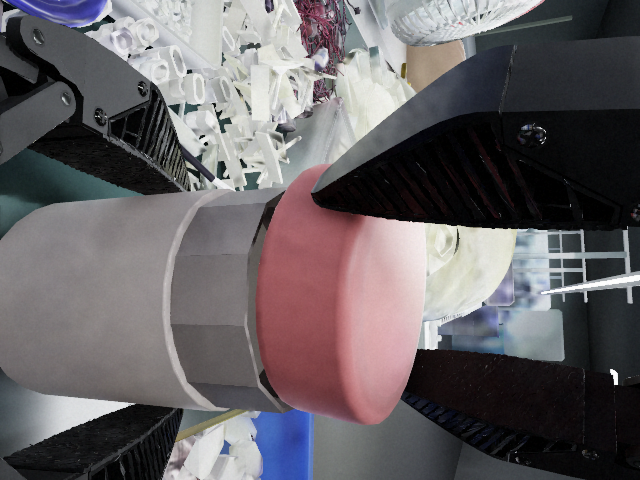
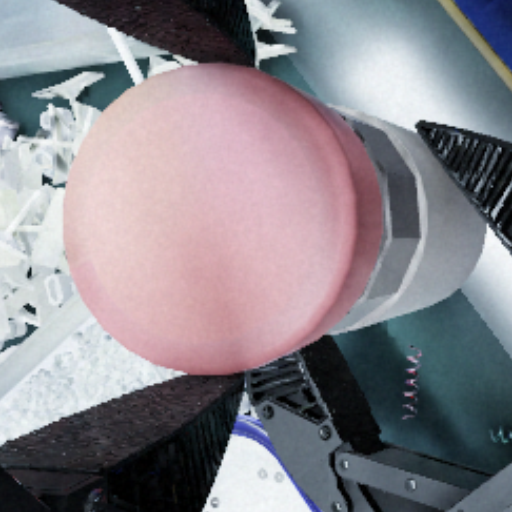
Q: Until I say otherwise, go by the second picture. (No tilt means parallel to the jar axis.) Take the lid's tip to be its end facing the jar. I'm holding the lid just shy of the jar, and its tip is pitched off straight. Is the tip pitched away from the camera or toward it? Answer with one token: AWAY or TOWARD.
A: AWAY
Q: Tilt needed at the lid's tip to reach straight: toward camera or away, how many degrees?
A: Toward, 7°
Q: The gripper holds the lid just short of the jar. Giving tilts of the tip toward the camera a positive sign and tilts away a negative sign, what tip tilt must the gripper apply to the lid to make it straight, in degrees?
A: +7°
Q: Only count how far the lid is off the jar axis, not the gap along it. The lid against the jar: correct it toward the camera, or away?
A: toward the camera
